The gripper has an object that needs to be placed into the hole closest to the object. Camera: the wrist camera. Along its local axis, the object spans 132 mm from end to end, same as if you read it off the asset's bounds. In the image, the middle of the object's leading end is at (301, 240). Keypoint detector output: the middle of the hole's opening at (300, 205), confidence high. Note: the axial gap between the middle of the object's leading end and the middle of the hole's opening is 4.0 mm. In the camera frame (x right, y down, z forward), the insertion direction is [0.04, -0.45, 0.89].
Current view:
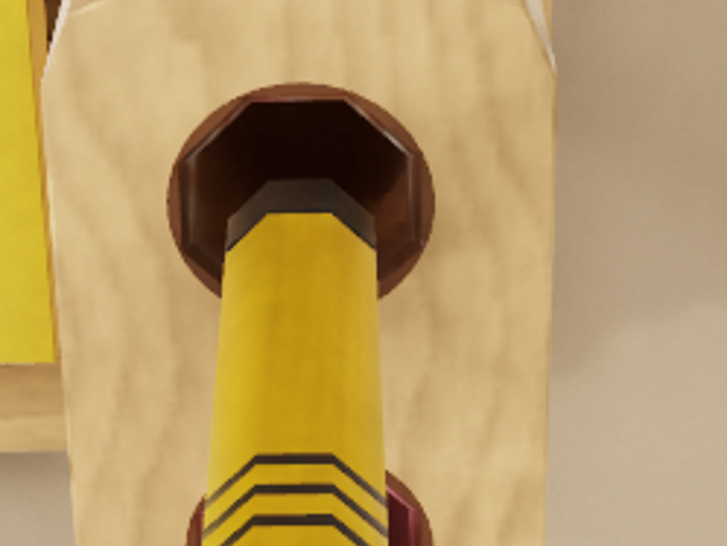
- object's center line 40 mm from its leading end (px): (297, 476)
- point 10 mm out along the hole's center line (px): (299, 256)
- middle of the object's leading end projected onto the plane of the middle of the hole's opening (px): (302, 220)
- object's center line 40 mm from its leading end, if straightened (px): (298, 483)
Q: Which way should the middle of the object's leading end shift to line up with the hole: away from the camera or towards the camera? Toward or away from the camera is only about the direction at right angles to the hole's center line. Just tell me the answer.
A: towards
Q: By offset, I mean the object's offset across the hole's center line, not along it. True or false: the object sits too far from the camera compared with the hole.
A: True
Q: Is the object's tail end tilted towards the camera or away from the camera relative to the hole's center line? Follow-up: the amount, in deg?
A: towards, 1°
